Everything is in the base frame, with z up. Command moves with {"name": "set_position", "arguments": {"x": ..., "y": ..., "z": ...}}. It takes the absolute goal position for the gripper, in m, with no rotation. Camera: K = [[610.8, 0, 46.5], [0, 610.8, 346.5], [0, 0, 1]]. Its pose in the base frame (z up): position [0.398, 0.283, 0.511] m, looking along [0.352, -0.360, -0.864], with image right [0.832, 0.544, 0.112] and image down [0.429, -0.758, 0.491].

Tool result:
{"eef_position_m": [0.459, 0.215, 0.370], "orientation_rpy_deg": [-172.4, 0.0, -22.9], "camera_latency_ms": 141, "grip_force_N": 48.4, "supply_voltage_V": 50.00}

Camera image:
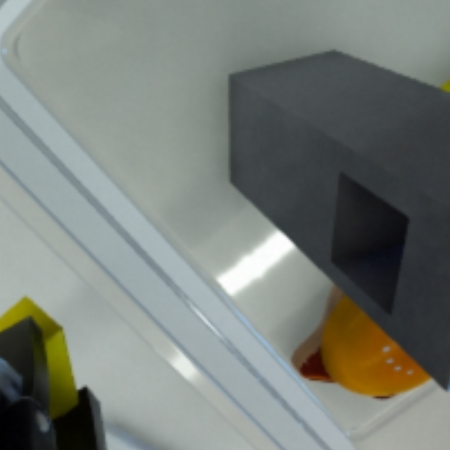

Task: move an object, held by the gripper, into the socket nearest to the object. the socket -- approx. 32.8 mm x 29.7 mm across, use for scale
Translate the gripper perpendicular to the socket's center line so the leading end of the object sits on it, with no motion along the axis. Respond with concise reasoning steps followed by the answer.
Now at [0.459, 0.215, 0.370]
Move by [-0.007, 0.007, -0.002]
x: 0.459 - 0.007 = 0.452
y: 0.215 + 0.007 = 0.222
z: 0.370 - 0.002 = 0.368
So: {"name": "set_position", "arguments": {"x": 0.452, "y": 0.222, "z": 0.368}}
